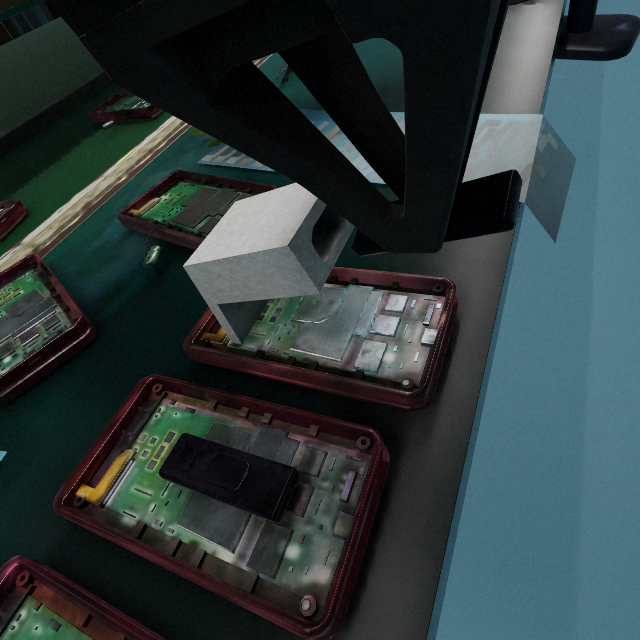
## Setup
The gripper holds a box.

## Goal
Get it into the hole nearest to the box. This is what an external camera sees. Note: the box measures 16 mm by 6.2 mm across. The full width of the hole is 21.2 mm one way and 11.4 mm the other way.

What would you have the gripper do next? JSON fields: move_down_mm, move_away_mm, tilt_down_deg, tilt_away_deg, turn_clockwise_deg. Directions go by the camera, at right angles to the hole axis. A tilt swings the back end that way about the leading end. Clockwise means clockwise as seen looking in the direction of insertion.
{"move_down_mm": -2.9, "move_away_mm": 1.0, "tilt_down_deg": 1, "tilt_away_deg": 5, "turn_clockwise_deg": 12}
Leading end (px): (360, 232)
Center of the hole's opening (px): (328, 229)
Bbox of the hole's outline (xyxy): [311, 202, 345, 261]
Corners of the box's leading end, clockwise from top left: (362, 207), (371, 218), (357, 259), (347, 248)
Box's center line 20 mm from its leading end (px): (418, 220)
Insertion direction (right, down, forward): [-0.80, 0.04, 0.60]
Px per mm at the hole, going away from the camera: 1.7
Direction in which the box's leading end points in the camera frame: [-0.73, 0.04, 0.68]
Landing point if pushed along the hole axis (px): (328, 239)
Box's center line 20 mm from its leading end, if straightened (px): (421, 220)
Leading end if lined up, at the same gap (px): (360, 223)
